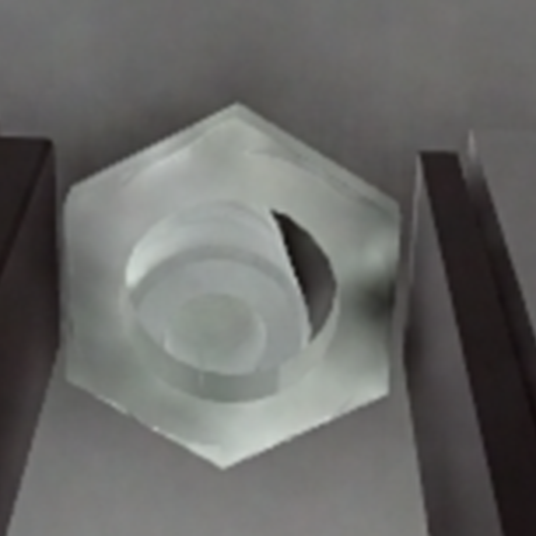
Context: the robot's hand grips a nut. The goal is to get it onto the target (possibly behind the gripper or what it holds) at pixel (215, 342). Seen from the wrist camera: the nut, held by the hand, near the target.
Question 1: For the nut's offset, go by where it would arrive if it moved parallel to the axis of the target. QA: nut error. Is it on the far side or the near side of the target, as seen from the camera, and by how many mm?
Near side, 4.5 mm

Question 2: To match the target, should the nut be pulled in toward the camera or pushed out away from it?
Pushed out

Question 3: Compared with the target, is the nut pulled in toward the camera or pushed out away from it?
Pulled in

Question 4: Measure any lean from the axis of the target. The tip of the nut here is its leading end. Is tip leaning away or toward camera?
toward

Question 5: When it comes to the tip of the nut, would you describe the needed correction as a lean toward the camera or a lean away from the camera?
Away

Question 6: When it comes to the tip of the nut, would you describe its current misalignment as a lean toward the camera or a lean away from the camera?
Toward

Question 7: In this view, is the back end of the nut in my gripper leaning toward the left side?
Yes

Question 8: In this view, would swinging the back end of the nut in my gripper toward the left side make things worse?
Yes

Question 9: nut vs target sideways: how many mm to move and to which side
1.5 mm, left
